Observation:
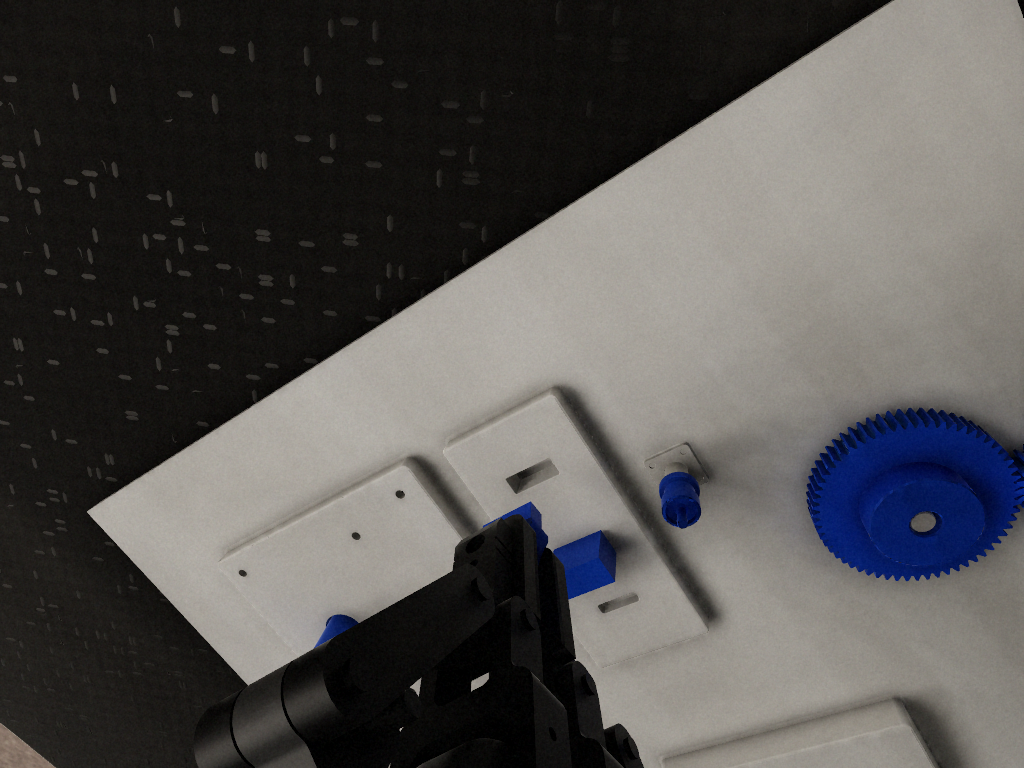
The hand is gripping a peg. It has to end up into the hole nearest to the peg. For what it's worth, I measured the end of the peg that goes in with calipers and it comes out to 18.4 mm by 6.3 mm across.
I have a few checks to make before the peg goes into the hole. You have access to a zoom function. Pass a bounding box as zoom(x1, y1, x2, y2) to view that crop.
zoom(440, 420, 610, 590)
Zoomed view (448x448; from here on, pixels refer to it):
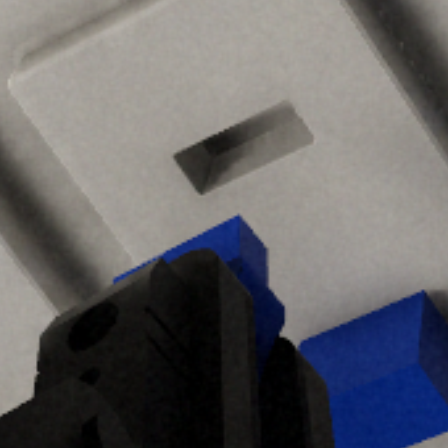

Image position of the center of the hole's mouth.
(243, 149)

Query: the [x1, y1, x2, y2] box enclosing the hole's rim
[171, 99, 317, 196]

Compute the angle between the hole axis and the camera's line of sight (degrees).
33

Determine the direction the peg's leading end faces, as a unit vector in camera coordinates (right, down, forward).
[0.03, -0.46, 0.89]

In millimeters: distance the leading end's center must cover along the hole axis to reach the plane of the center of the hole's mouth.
35 mm

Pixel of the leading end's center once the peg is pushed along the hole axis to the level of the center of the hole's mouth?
(233, 118)

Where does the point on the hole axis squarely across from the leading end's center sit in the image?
(201, 298)

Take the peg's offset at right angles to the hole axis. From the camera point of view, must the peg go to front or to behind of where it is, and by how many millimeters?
To behind, 4 mm

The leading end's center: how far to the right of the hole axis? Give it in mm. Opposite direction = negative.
-3
